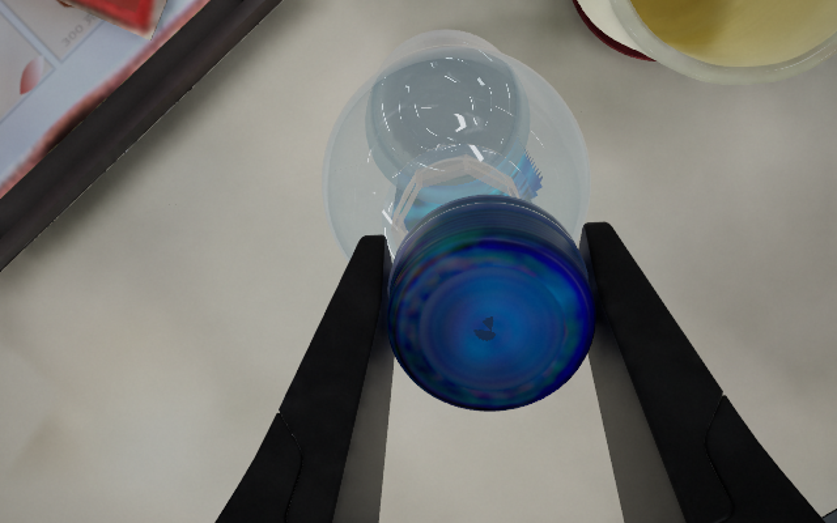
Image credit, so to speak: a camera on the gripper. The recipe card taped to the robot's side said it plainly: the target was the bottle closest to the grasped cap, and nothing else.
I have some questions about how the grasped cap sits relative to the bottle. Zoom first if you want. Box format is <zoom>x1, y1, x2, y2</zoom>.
<zoom>350, 80, 680, 410</zoom>
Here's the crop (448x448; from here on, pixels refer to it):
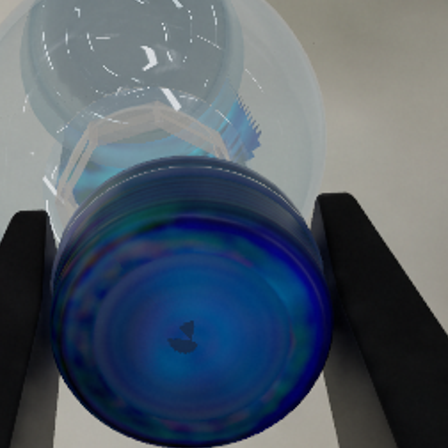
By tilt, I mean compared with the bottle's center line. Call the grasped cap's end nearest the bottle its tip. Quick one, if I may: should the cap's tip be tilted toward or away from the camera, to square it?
Away
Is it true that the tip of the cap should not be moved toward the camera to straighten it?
Yes
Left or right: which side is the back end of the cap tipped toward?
Left
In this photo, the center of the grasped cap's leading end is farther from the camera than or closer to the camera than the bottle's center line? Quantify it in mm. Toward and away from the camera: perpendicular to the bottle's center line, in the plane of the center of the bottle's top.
Farther, 2.3 mm
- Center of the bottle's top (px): [150, 211]
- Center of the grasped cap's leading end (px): [184, 275]
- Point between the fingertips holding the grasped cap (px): [164, 224]
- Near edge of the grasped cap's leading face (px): [165, 155]
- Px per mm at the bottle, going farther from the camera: 6.6
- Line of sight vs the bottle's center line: 18.0°
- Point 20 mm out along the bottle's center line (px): [156, 260]
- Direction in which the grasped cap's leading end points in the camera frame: [0.04, -0.44, 0.90]
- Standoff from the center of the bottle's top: 20.6 mm
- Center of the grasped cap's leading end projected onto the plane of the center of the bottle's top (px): [174, 222]
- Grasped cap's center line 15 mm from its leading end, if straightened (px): [194, 325]
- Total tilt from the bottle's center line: 6.2°
